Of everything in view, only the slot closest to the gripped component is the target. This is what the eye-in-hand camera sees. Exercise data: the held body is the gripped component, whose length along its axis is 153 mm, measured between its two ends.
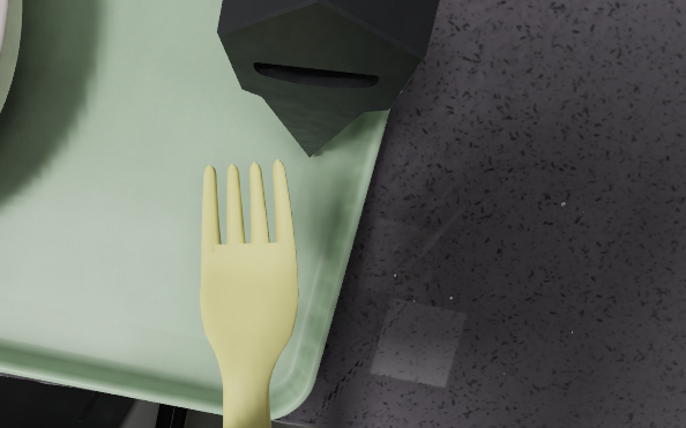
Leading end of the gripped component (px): (243, 163)
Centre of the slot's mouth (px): (313, 77)
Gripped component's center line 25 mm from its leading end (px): (247, 257)
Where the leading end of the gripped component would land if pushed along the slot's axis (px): (260, 78)

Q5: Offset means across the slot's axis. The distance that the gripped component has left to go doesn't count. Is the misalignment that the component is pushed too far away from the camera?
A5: Yes

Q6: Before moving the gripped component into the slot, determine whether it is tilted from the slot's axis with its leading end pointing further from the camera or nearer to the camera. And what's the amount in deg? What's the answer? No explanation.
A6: 1 degree nearer

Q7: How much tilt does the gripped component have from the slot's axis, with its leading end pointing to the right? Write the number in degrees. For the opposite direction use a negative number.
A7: -14

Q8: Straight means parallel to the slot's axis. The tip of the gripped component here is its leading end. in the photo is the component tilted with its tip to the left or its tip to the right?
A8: left
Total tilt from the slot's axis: 14 degrees
